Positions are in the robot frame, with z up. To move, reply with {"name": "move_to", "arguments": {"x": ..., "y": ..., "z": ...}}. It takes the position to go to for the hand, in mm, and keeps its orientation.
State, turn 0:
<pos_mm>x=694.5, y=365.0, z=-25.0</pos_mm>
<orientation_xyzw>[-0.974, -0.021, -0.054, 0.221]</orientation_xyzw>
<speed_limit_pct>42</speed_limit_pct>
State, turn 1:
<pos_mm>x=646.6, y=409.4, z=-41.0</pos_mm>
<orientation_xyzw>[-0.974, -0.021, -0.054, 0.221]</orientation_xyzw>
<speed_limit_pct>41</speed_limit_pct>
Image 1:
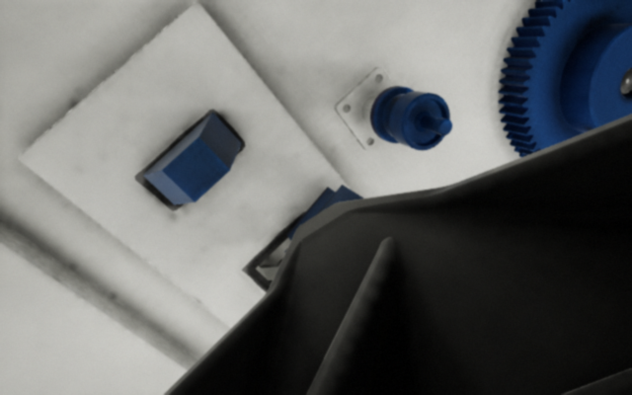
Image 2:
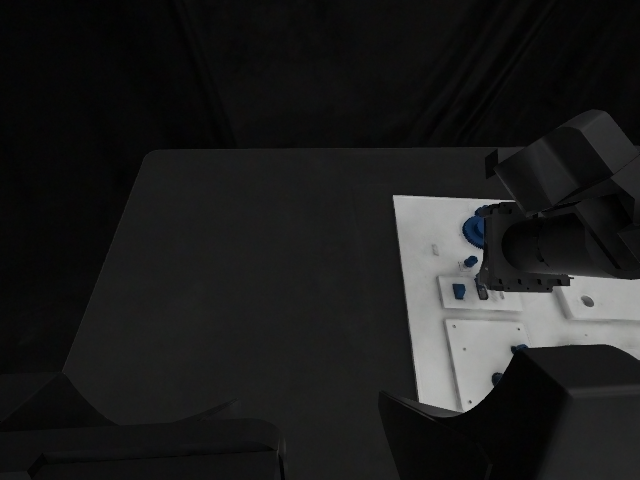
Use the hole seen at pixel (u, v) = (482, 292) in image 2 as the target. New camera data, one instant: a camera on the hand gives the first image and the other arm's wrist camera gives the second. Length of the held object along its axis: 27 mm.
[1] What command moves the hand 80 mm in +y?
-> {"name": "move_to", "arguments": {"x": 646.6, "y": 489.4, "z": -41.0}}
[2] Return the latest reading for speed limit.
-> 41%
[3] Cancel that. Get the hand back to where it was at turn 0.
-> {"name": "move_to", "arguments": {"x": 694.5, "y": 365.0, "z": -25.0}}
